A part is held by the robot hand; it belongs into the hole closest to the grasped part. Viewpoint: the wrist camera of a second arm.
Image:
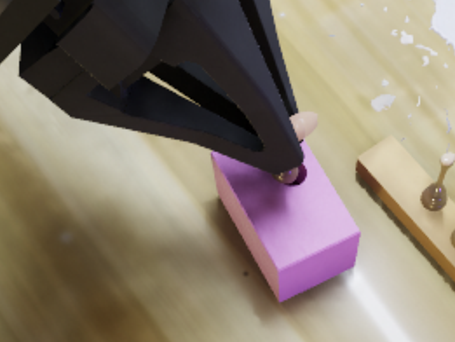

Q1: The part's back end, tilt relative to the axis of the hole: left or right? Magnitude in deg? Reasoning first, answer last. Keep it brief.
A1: Leading end at (283, 171)
20 mm back along its center line: (295, 134)
If it were straight, that would be at (282, 129)
The difference has a component of 13.0 px right
At about 2.8 px/mm, that's 13.0 / 2.8 = 4.6 mm
Its back end leans asin(4.6 / 20) = 13° that way, so its leading end points left
Answer: 13° right
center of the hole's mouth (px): (292, 173)
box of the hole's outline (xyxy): [277, 160, 307, 186]
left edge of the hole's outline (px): (277, 173)
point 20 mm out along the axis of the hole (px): (292, 132)
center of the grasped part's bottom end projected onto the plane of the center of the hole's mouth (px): (283, 176)
